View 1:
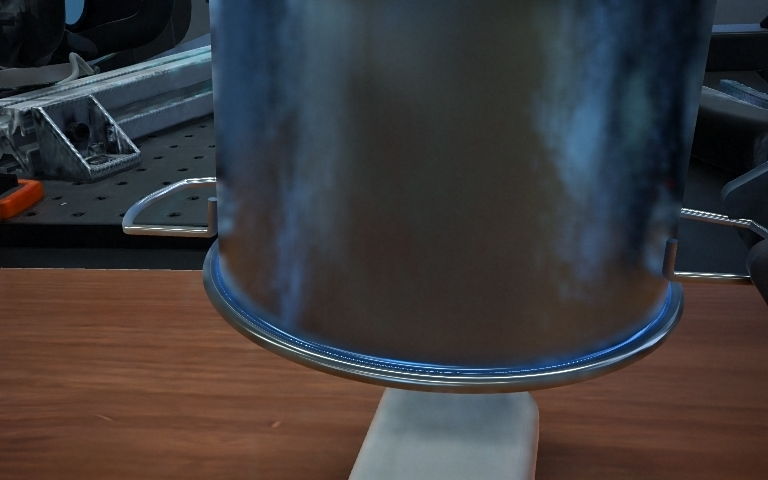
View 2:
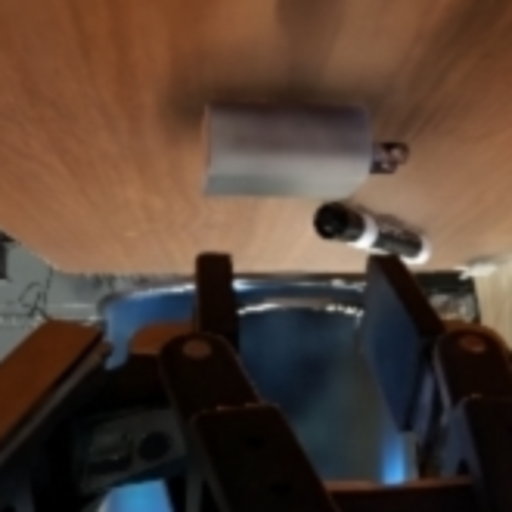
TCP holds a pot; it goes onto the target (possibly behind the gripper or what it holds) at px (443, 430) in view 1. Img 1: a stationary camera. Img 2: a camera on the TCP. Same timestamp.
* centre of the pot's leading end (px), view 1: (439, 271)
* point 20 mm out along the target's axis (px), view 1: (441, 349)
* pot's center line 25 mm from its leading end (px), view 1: (446, 158)
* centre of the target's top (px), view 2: (281, 189)
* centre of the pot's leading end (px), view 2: (261, 304)
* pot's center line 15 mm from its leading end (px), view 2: (262, 355)
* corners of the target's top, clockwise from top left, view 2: (206, 175), (370, 178), (346, 200), (200, 198)
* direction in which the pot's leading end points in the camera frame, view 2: [0.00, -0.96, 0.28]
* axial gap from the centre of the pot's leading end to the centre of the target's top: 35 mm
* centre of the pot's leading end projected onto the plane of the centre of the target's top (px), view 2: (259, 189)
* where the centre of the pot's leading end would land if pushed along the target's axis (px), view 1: (443, 413)
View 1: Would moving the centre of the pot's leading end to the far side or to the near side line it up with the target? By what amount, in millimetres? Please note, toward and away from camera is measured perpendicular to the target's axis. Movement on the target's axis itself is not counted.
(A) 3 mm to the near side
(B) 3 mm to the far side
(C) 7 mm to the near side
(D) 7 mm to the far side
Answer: C
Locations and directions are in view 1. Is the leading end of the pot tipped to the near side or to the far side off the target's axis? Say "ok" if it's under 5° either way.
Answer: ok
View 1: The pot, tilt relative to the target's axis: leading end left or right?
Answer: left
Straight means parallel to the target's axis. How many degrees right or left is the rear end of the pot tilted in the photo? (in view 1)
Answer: 5° right.
